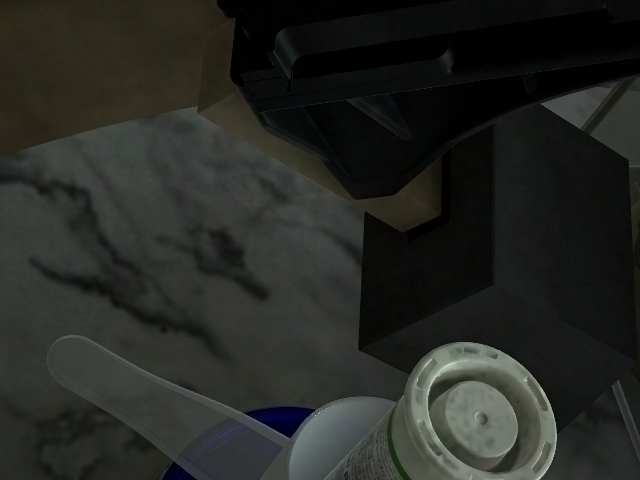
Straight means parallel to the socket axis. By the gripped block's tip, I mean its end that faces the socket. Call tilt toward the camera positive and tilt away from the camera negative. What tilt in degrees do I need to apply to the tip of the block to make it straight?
+2°

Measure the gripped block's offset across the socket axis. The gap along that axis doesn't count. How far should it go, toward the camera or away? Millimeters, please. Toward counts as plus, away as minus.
+1.7 mm
